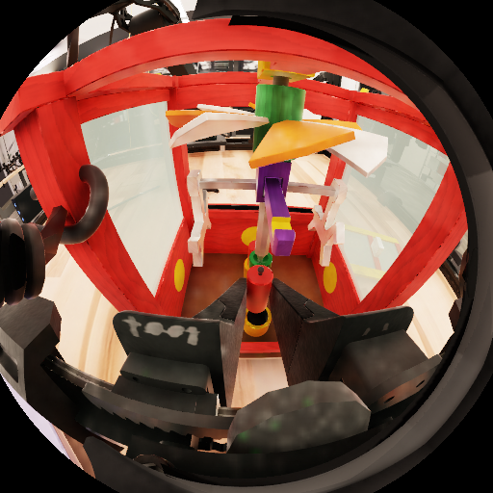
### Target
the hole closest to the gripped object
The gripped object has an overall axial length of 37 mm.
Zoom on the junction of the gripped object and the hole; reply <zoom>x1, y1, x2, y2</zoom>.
<zoom>210, 240, 320, 350</zoom>
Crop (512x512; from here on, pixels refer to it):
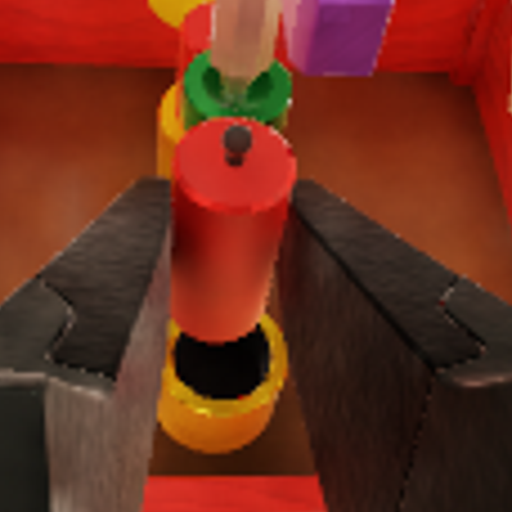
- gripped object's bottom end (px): (215,300)
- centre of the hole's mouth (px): (222,354)
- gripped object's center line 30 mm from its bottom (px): (233,170)
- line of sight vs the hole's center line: 24.9°
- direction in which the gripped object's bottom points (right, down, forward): [-0.03, 0.73, 0.68]
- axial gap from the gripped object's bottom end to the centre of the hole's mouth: 12.9 mm
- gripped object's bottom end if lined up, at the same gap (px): (230,316)
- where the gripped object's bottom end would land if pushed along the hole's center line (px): (208,339)
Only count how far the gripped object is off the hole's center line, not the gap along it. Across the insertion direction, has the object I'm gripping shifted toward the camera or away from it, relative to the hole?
It has shifted away from the camera.
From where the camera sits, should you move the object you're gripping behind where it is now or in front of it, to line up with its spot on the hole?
In front
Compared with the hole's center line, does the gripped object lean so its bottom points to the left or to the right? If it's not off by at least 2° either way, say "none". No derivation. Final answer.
none
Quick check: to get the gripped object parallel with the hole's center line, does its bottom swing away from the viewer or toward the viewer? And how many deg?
away, 1.6°
